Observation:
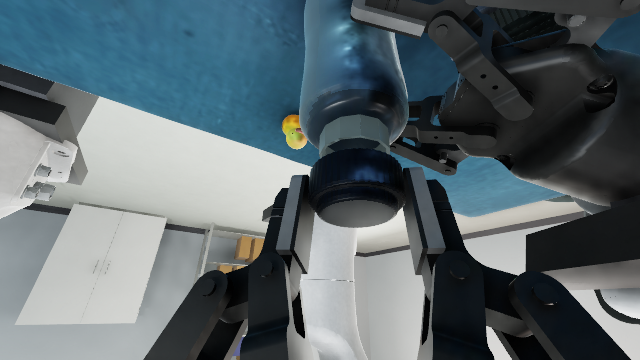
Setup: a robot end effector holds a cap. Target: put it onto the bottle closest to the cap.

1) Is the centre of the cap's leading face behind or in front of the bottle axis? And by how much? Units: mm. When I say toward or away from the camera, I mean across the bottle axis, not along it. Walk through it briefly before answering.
Leading end at (354, 174), bottle at (354, 157)
Gap along the axis ≈ 13.4 mm
Pushed straight on, it lands at (353, 150)
Its miss has a component of 6.9 px toward the viewer
Scale that way ≈ 1.07 px/mm
Offset = 6.9 / 1.07 = 6.4 mm
Answer: 6.4 mm in front

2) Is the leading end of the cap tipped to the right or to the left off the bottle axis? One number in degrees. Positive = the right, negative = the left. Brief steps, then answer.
Leading end at (354, 174)
20 mm back along its center line: (356, 215)
If it were straight, that would be at (356, 216)
The difference has a component of 0.4 px to the left
At about 2.39 px/mm, that's 0.4 / 2.39 = 0.2 mm
Its back end leans asin(0.2 / 20) = 1° that way, so its leading end points to the right
Answer: 1

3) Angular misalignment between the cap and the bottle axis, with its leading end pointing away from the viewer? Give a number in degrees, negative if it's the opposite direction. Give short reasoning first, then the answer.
If it were straight, the cap would be seen about 63° from end-on
It's seen about 59° from end-on
Its back end leans 63 - 59 = 4° toward the viewer, so its leading end points away from the viewer
Answer: 4
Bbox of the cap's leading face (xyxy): [309, 147, 401, 194]
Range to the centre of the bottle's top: 12.7 cm
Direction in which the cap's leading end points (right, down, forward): [0.04, -0.87, 0.50]
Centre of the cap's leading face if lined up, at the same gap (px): (355, 180)
